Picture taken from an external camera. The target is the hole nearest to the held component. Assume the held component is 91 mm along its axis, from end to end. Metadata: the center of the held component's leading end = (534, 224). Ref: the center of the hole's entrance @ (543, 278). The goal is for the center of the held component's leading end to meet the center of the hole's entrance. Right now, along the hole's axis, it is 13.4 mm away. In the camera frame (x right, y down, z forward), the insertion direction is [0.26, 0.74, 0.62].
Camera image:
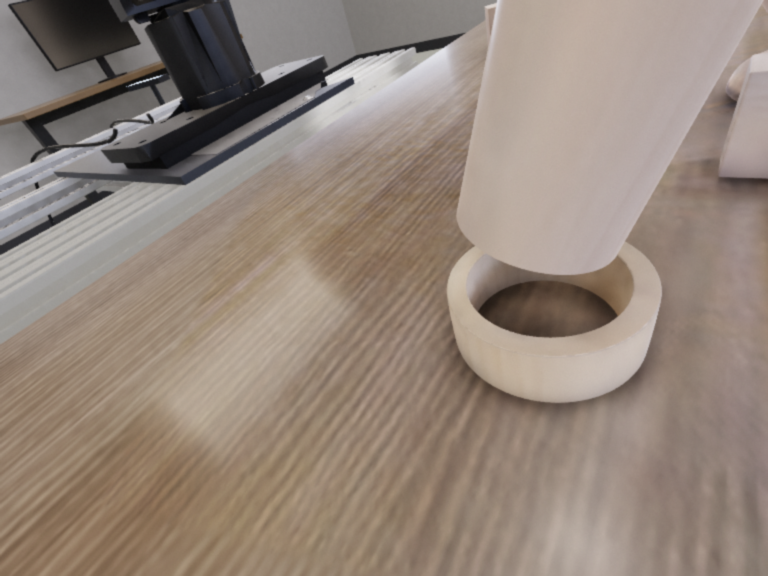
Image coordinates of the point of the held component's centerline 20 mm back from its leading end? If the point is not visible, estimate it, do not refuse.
(573, 117)
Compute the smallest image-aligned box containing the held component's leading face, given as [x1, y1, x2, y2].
[456, 186, 619, 275]
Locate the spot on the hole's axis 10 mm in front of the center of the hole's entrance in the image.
(544, 240)
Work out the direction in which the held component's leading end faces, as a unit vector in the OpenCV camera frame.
[-0.04, 0.73, 0.68]
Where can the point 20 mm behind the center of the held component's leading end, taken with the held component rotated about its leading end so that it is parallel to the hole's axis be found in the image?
(533, 120)
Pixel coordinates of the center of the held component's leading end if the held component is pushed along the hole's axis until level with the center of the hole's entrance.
(535, 276)
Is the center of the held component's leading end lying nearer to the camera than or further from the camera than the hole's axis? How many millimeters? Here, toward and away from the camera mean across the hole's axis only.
0.7 mm further
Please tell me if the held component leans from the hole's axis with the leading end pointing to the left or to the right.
Left
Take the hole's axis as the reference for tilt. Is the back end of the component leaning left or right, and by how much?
Right, 17°
